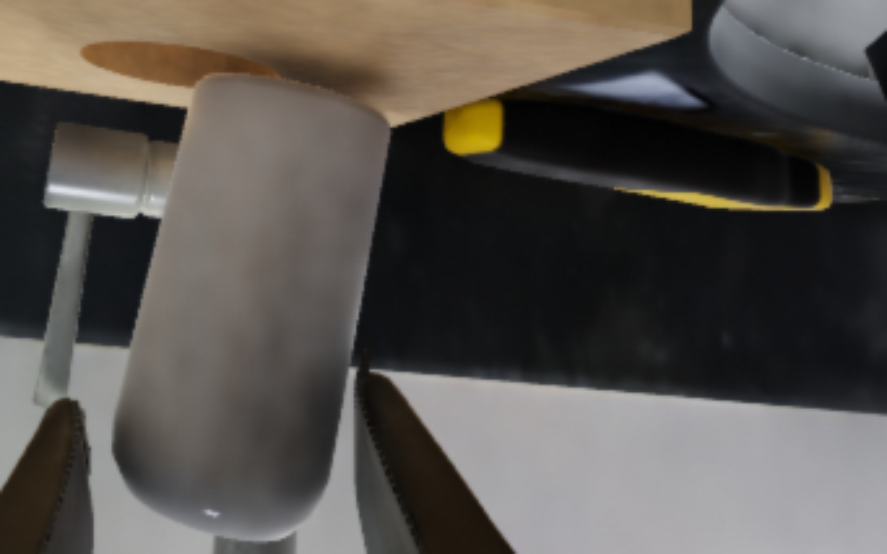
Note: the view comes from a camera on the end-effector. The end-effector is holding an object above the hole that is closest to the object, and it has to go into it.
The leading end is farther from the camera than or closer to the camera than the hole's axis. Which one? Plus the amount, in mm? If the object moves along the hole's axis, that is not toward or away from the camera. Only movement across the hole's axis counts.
0.9 mm closer
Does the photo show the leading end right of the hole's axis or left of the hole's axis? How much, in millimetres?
17.1 mm right
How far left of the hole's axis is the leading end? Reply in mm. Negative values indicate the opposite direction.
-17.1
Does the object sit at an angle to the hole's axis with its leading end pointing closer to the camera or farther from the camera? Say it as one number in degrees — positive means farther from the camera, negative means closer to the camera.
0.3
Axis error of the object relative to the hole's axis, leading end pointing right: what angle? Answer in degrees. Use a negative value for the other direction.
6.1
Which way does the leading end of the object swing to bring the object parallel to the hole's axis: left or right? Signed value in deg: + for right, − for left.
-6.1
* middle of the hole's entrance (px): (179, 68)
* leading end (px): (292, 99)
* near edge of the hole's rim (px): (173, 44)
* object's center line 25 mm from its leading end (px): (255, 273)
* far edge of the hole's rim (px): (183, 86)
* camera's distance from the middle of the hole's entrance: 11.2 cm
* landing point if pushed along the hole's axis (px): (294, 81)
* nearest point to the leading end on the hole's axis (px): (176, 86)
